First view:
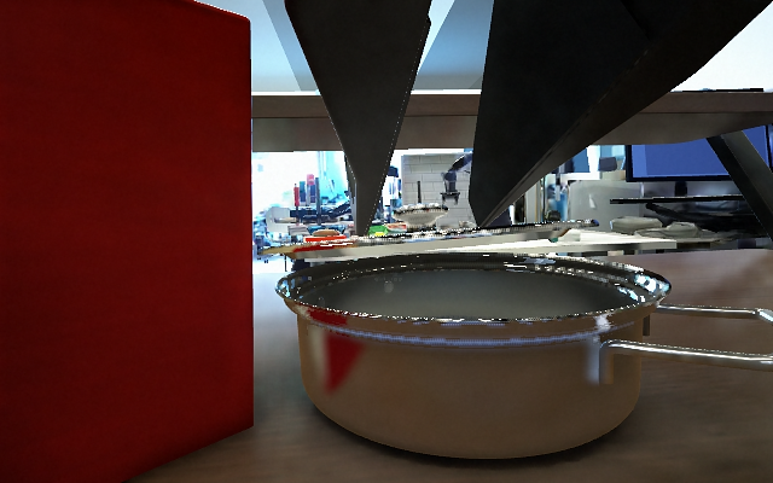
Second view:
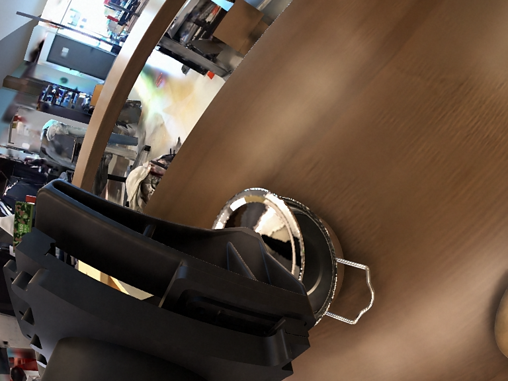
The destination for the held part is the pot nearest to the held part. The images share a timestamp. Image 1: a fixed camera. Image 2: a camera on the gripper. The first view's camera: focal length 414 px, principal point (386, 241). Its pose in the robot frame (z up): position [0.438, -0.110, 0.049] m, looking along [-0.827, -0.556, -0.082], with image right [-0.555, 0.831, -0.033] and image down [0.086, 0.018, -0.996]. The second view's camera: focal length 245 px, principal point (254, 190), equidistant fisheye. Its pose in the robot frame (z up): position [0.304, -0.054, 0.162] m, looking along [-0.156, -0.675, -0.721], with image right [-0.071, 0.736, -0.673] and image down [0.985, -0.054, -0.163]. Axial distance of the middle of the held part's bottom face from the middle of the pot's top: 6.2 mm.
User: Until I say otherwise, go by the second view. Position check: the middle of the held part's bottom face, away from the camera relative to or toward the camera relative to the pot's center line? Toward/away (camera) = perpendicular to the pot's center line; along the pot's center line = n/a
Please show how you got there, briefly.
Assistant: The second view: leading end at (248, 258), pot at (268, 268)
The first view: leading end at (422, 247), pot at (457, 272)
Let g be the gap along the axis, d the offset away from the second view's camera, and s the offset downward in the second view
s ≈ -8.7 mm
In the second view it looks 13.4 mm out along the axis: 0.63 g + 0.77 d + 0.03 s = 13.4
In the first view it looks 7.9 mm out along the axis: 0.99 g + 0.03 d - 0.15 s = 7.9
Solving: g = 6.3 mm, d = 12.6 mm
Final answer: away
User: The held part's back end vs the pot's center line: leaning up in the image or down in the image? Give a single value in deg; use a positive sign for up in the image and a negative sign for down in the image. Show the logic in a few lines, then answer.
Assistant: Leading end at (248, 258)
10 mm back along its center line: (237, 257)
If it were straight, that would be at (237, 258)
The difference has a component of 0.8 px up in the image
At about 1.47 px/mm, that's 0.8 / 1.47 = 0.5 mm
Its back end leans asin(0.5 / 10) = 3° that way, so its leading end points down in the image
Final answer: +3
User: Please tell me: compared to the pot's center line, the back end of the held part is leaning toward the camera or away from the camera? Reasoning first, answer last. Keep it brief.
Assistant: If it were straight, the held part would be seen about 44° from end-on
It's seen about 48° from end-on
Its back end leans 48 - 44 = 4° away from the camera, so its leading end points toward the camera
Final answer: away
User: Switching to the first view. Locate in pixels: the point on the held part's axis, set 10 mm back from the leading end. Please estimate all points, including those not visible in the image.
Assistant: (420, 215)
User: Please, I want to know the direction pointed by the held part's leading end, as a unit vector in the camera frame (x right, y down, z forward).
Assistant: [0.08, 1.00, 0.00]
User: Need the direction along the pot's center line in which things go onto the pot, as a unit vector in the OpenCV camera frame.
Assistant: [0.03, 1.00, 0.08]
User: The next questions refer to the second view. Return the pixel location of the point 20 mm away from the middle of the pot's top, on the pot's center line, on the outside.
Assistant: (248, 271)
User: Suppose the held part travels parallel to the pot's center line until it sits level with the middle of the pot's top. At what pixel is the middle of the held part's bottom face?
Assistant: (254, 257)
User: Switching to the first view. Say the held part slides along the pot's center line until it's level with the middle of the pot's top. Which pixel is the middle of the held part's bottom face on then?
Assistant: (423, 266)
